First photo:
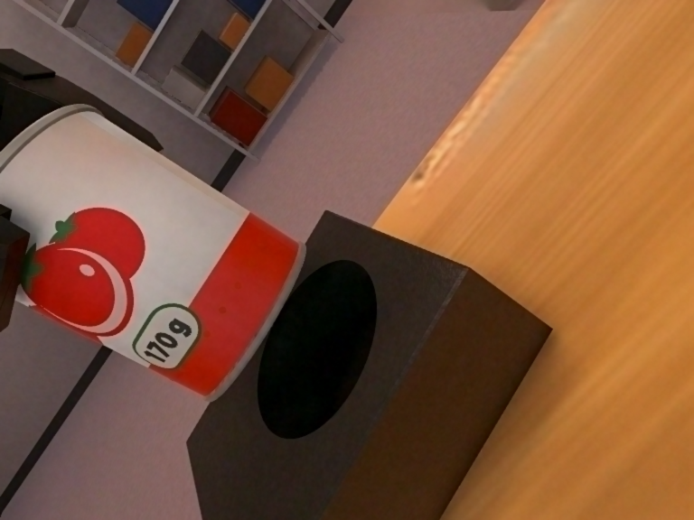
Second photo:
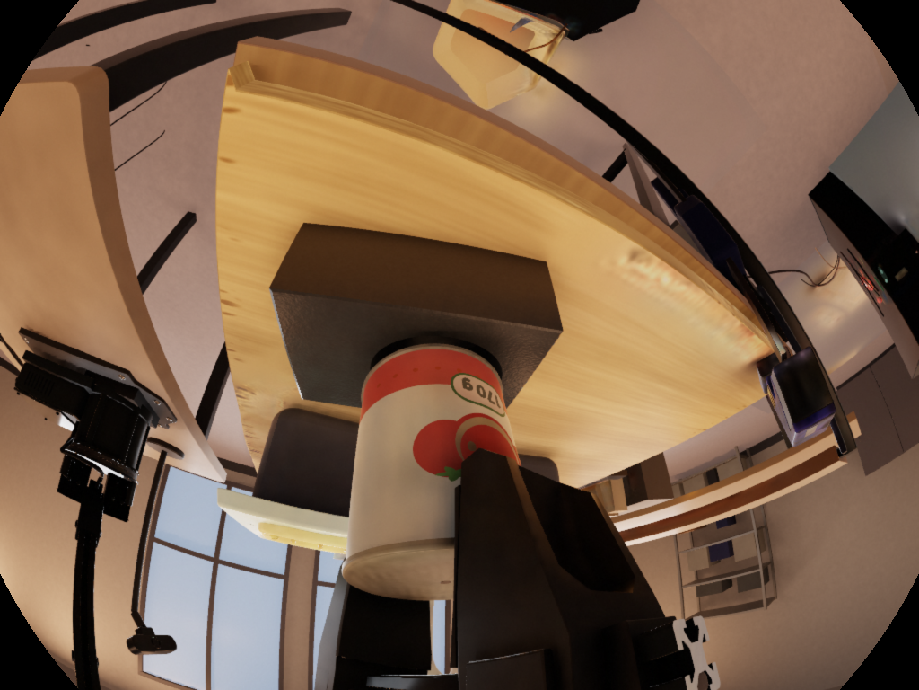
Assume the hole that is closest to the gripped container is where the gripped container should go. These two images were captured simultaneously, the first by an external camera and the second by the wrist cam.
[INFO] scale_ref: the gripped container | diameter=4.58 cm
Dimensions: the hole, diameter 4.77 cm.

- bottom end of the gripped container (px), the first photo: [257, 319]
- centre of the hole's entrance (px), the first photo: [310, 342]
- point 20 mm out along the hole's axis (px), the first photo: [245, 313]
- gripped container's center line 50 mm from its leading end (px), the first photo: [70, 210]
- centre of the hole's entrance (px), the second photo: [435, 377]
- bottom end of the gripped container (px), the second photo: [432, 399]
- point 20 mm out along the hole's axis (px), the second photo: [433, 428]
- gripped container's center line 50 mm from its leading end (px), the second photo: [442, 548]
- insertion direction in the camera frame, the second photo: [0.01, -0.80, 0.60]
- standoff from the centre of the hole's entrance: 13 mm
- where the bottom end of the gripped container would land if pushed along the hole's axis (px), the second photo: [434, 365]
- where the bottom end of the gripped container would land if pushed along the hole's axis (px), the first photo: [297, 336]
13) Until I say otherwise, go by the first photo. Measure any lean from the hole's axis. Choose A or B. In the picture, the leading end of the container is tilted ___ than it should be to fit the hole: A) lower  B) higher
A
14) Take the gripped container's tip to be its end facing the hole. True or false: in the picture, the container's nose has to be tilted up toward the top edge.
True
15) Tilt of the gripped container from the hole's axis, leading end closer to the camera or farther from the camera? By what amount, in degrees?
closer, 16°
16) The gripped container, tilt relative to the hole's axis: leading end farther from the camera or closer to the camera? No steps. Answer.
closer
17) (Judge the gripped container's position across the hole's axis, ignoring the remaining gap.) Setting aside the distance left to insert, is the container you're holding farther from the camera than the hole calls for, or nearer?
Farther
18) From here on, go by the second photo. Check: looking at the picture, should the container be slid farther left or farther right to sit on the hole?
Farther right
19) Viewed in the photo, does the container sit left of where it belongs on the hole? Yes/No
Yes
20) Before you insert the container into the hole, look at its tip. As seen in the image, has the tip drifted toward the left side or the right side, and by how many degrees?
The left side, 4 degrees
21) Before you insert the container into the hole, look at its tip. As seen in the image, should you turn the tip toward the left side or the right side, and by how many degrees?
The right side, 4 degrees
